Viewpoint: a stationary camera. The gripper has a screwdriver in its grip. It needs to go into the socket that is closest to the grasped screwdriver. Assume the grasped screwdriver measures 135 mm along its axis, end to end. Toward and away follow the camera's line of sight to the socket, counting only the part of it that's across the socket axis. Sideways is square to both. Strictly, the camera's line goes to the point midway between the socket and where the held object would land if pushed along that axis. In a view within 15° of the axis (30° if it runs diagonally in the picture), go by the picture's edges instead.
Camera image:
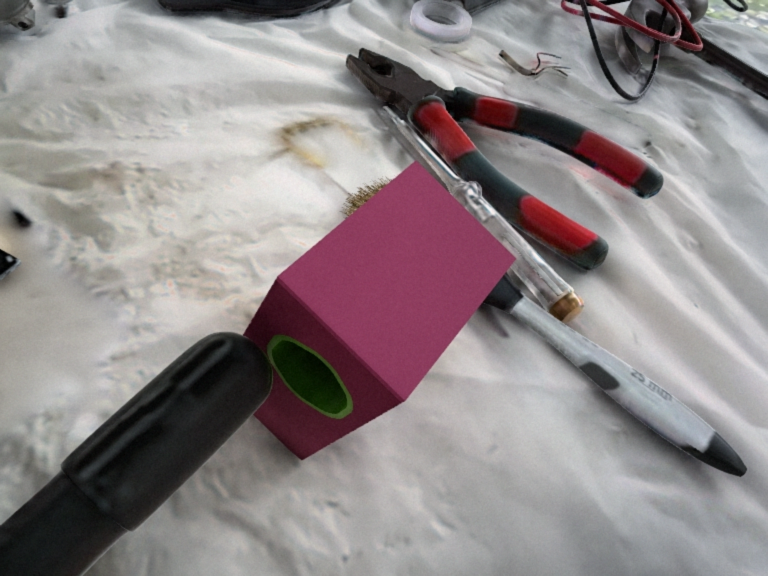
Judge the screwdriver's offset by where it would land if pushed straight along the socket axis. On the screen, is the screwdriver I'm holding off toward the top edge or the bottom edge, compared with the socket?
top
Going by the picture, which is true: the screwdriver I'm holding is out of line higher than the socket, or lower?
higher
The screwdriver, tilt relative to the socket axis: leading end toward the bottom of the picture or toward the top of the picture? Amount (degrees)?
1° up
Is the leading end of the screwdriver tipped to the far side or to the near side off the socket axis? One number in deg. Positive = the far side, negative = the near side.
-9
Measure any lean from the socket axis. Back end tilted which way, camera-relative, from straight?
Away from the camera.
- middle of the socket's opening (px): (308,378)
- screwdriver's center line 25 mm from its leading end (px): (168,433)
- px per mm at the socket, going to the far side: 1.8
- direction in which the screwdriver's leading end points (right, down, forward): [0.61, -0.65, 0.45]
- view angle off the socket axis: 66°
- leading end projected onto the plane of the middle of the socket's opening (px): (268,337)
